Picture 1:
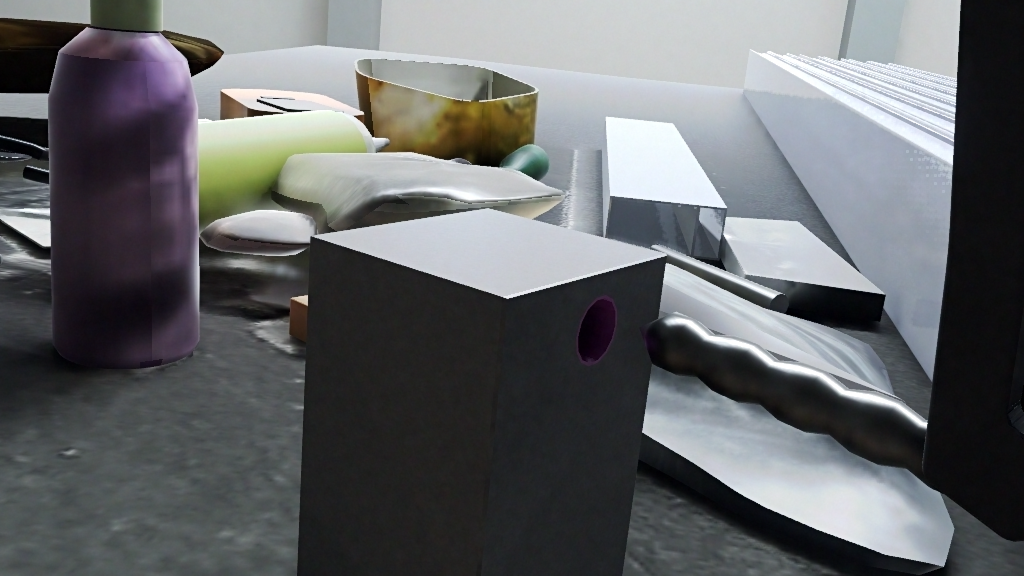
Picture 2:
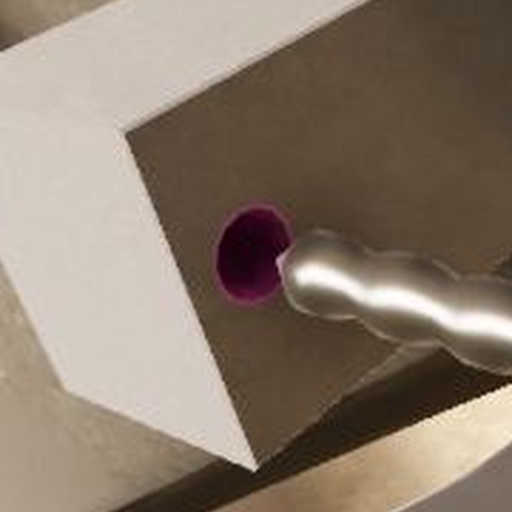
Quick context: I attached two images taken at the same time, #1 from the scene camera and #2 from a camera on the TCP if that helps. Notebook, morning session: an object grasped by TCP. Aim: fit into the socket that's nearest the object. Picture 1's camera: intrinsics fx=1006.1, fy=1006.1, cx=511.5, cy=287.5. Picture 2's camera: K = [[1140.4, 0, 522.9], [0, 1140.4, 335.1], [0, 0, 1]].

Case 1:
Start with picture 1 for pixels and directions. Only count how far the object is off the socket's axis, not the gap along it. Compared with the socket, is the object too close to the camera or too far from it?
Too far
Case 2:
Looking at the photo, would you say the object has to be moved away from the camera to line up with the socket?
No
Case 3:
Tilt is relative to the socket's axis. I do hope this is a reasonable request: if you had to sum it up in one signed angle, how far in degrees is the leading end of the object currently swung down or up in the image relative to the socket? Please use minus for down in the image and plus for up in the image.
+5°
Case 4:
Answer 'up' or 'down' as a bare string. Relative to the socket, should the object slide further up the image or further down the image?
down
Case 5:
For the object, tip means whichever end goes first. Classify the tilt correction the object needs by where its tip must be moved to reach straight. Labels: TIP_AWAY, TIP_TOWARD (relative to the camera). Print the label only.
TIP_TOWARD
